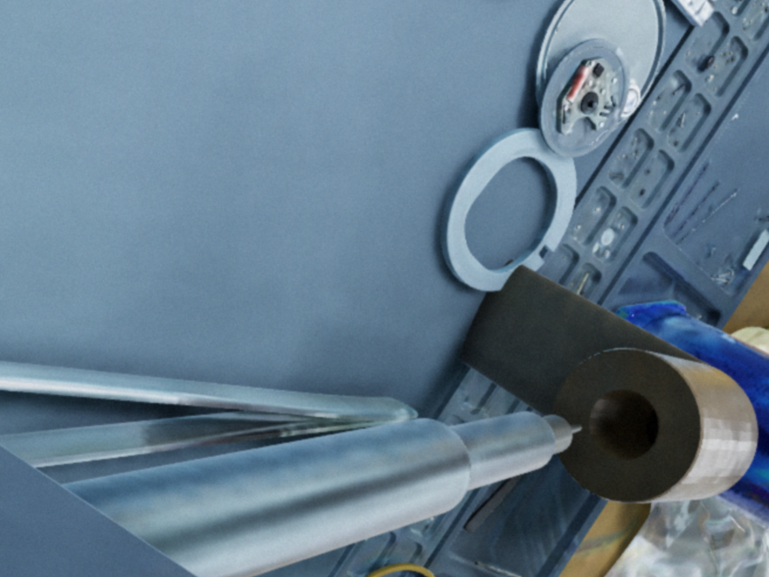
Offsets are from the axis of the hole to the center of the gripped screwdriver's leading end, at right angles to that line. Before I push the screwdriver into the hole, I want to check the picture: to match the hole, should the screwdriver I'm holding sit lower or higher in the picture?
higher
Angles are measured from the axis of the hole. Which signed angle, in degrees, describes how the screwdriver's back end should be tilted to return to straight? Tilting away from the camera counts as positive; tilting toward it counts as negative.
+2°
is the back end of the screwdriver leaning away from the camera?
no
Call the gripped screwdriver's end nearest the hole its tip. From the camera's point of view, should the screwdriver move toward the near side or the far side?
Toward the near side.
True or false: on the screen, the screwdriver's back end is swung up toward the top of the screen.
False
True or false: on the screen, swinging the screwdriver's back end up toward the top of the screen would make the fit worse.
False
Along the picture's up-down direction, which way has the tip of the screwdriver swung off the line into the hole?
Upward
